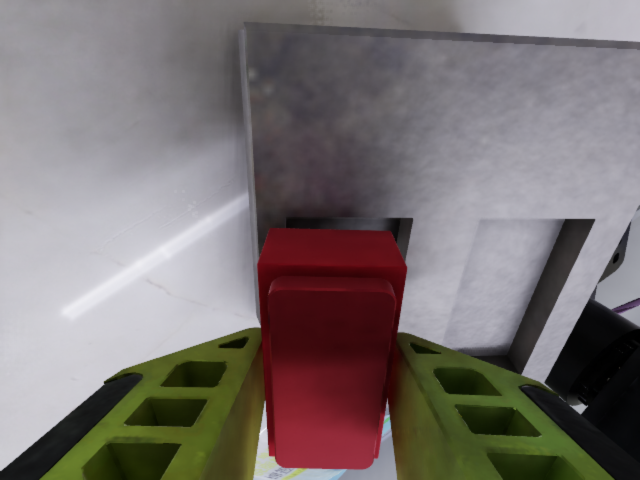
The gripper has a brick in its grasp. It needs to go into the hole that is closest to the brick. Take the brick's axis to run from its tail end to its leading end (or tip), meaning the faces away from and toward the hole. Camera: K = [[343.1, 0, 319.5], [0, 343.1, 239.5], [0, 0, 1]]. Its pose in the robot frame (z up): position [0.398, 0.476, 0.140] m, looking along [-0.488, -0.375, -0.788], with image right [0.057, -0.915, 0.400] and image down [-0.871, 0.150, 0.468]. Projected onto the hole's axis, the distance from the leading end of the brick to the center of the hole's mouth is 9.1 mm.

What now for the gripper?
Tilt the brick's tail end 4° right and 5° away from the camera, pivoting on its leading end. Move the brick 5 mm right and 3 mm away from the camera. Then guide it straight in.
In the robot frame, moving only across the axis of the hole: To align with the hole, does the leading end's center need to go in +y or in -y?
-y
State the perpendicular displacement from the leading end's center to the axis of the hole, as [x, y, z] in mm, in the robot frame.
[-2.1, -5.6, 2.0]
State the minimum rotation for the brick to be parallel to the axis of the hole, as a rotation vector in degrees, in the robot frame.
[4, -4, 1]
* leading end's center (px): (326, 326)
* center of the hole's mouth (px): (341, 311)
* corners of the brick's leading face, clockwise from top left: (269, 227), (391, 230), (370, 402), (276, 400)
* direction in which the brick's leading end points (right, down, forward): [0.00, -0.43, 0.90]
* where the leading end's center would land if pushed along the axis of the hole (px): (323, 306)
